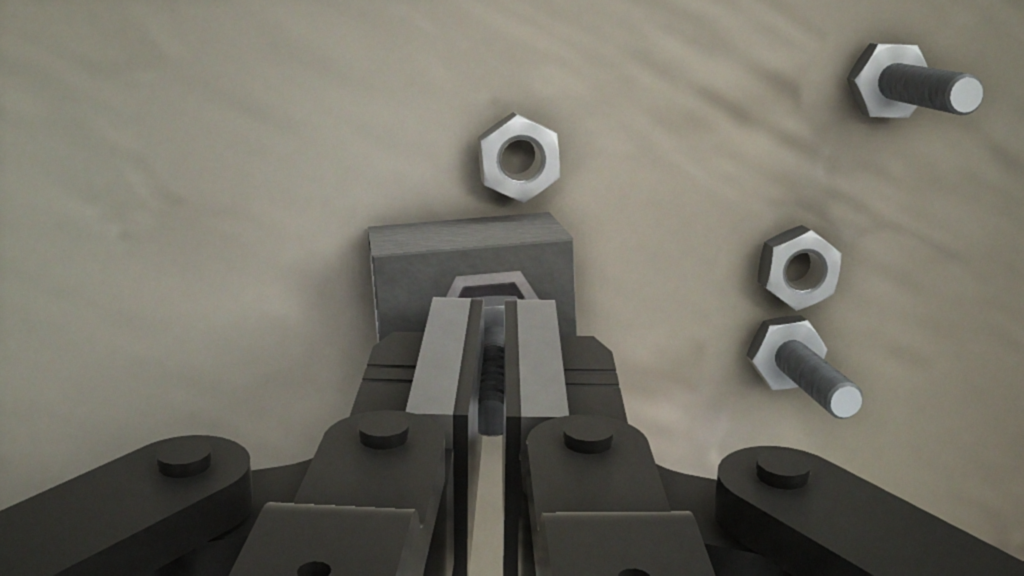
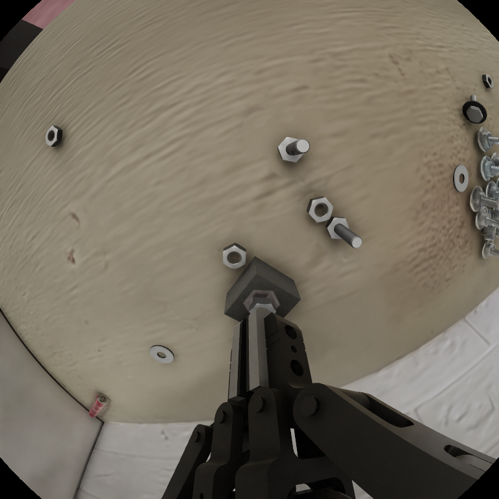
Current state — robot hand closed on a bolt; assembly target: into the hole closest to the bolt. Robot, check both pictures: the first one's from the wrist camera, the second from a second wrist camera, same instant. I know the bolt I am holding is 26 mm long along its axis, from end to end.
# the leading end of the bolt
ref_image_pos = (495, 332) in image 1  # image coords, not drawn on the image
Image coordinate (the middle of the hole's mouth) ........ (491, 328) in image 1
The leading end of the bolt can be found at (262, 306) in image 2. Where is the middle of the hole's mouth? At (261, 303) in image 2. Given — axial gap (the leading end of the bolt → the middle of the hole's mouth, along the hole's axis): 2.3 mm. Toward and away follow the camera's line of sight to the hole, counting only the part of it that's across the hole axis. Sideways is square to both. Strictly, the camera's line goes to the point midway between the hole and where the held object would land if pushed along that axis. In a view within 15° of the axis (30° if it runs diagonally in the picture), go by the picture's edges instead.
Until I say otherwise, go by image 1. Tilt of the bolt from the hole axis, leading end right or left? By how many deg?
right, 11°
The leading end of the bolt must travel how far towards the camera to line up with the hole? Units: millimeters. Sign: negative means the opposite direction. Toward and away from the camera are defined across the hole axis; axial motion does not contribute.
0
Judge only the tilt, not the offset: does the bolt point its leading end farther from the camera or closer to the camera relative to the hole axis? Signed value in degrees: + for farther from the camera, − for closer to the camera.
-3
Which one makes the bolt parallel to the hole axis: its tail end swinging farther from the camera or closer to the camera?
closer
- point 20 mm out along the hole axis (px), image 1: (511, 371)
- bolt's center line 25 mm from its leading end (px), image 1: (491, 412)
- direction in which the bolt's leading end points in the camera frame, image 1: [0.01, -0.37, 0.93]
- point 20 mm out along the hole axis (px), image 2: (264, 330)
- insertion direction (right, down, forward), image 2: [-0.01, -0.36, 0.93]
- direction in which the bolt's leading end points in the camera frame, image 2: [-0.02, -0.54, 0.84]
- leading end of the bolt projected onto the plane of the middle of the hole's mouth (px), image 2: (262, 303)
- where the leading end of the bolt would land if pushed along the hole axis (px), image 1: (493, 328)
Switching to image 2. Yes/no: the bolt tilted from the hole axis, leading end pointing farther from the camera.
no
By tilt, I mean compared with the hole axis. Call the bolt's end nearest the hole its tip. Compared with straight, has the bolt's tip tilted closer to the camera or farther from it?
Closer to the camera.
